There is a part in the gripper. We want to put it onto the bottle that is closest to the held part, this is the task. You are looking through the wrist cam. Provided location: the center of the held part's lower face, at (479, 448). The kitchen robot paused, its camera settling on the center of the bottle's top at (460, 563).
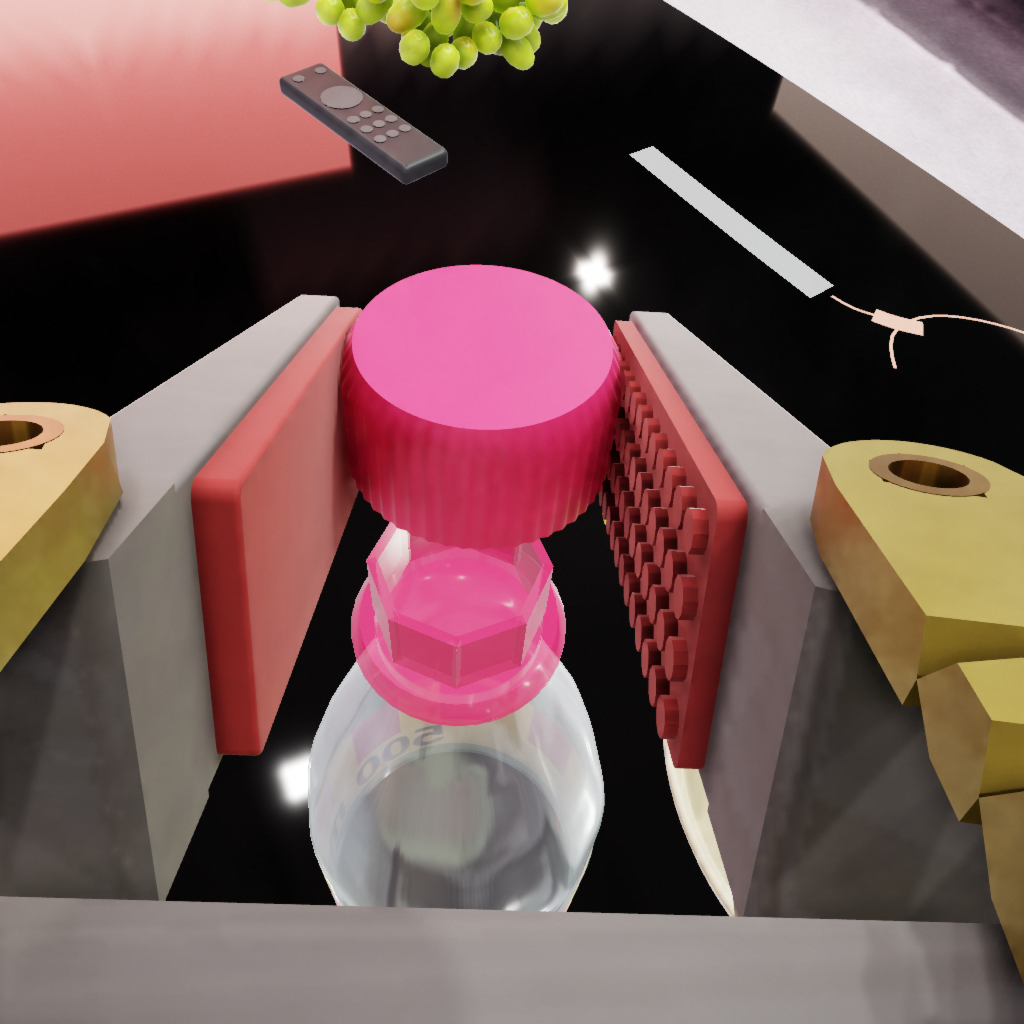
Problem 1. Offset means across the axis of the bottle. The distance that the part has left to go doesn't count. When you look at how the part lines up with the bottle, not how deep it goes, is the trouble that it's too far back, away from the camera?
Yes
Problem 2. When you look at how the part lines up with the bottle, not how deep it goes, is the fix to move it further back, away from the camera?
No
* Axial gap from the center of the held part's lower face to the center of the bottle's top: 21 mm
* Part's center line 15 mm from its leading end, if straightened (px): (483, 355)
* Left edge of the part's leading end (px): (348, 444)
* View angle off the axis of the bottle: 33 deg
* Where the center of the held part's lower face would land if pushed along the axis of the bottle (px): (475, 547)
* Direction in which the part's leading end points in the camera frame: [-0.06, 0.66, 0.75]
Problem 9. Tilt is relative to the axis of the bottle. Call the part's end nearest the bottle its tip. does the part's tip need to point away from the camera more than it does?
yes
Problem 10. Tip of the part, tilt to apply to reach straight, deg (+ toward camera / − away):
-5°
